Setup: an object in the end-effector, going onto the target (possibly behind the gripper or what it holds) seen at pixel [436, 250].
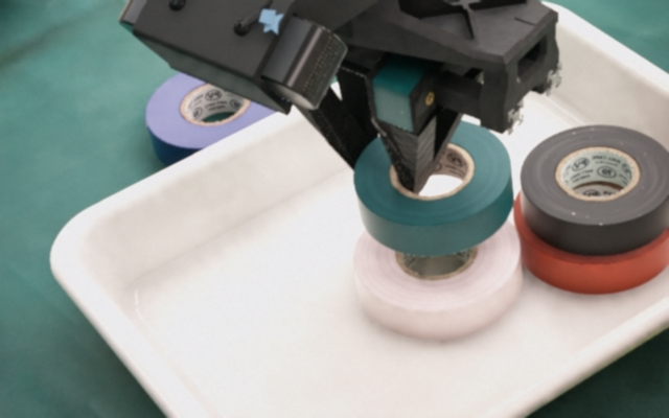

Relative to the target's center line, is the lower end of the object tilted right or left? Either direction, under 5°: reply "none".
none

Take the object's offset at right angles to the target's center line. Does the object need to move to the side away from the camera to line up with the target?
No

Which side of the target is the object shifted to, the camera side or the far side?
The far side, 11 mm.

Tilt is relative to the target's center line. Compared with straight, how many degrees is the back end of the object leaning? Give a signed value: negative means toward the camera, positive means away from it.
-2°

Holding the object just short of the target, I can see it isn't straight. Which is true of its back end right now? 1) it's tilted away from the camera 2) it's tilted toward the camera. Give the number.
2

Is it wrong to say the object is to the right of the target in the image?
No
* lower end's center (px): (435,200)
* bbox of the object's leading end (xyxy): [359, 148, 514, 257]
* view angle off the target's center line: 47°

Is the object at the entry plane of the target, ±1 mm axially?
no
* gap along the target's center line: 20 mm
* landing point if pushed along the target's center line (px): (439,234)
